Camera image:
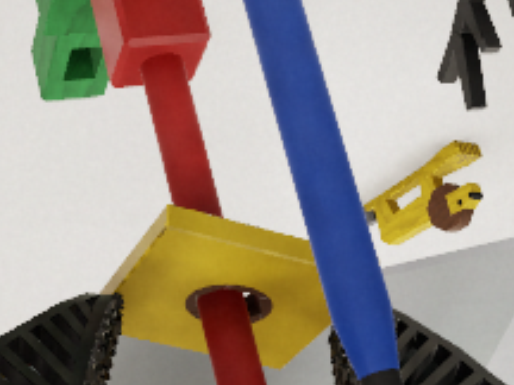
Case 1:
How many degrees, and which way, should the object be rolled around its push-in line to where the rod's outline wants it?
11° counterclockwise.

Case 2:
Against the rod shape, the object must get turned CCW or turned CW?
CCW

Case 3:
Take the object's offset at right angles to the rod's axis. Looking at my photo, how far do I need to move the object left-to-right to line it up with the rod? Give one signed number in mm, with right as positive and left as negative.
-1.6 mm

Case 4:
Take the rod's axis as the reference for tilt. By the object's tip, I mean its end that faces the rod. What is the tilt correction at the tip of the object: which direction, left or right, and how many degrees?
Left, 14°

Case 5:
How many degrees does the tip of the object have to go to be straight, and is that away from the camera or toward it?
11°, toward the camera

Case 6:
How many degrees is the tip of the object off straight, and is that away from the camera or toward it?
11°, away from the camera

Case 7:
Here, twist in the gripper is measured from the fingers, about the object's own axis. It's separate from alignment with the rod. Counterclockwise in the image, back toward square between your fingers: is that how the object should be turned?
Yes
